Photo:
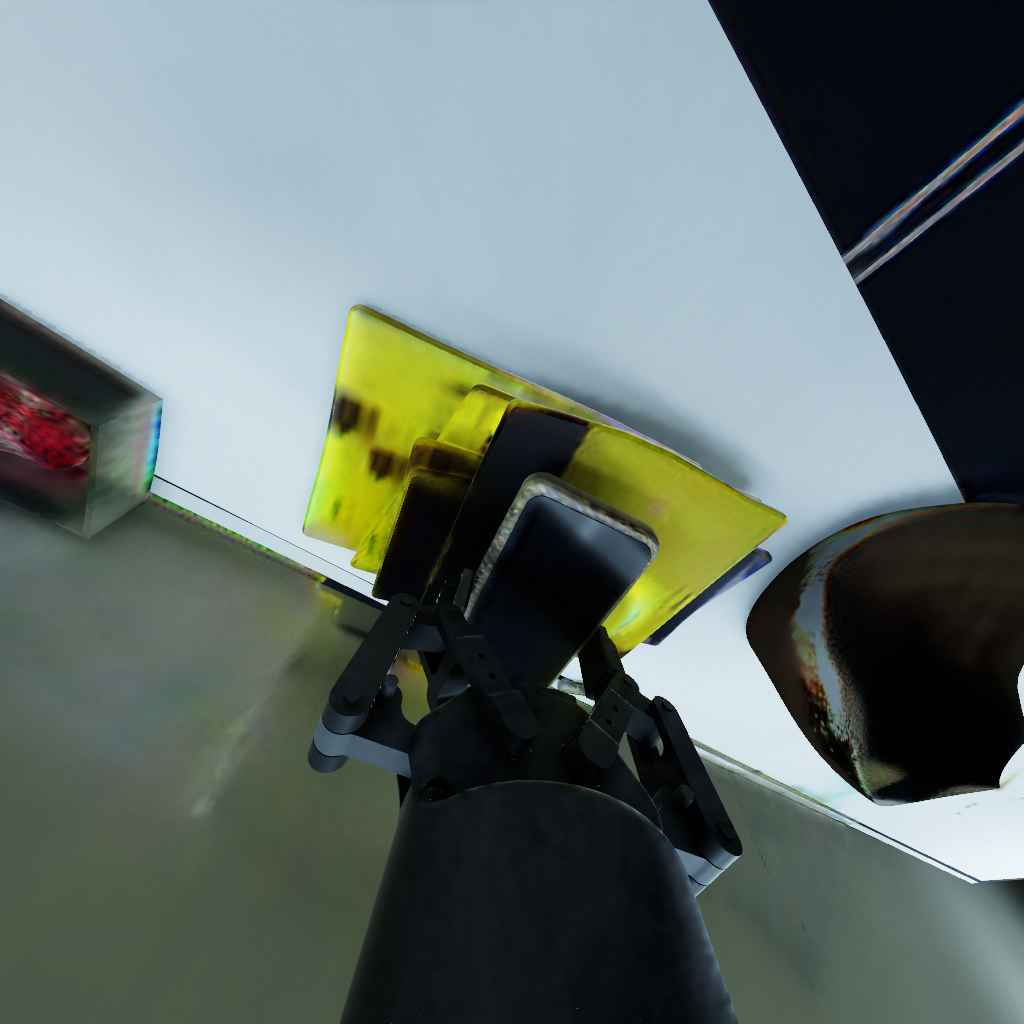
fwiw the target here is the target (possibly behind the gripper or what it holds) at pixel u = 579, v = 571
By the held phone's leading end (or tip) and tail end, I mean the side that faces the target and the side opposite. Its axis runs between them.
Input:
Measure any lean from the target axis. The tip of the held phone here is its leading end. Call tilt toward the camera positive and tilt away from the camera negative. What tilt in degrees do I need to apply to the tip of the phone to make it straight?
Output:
+10°
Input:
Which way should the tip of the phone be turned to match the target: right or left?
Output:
Left
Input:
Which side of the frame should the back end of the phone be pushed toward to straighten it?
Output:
Right
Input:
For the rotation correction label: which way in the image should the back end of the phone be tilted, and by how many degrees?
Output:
Right, 3°
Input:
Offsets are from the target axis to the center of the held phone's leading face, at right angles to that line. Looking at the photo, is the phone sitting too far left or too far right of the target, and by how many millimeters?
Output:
Too far left, 32.3 mm
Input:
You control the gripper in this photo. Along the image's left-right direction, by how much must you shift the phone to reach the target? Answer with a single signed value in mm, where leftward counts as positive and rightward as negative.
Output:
-32.3 mm
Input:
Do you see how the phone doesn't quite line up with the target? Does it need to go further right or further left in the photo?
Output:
It needs to go further right.
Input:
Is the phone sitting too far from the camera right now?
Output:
No
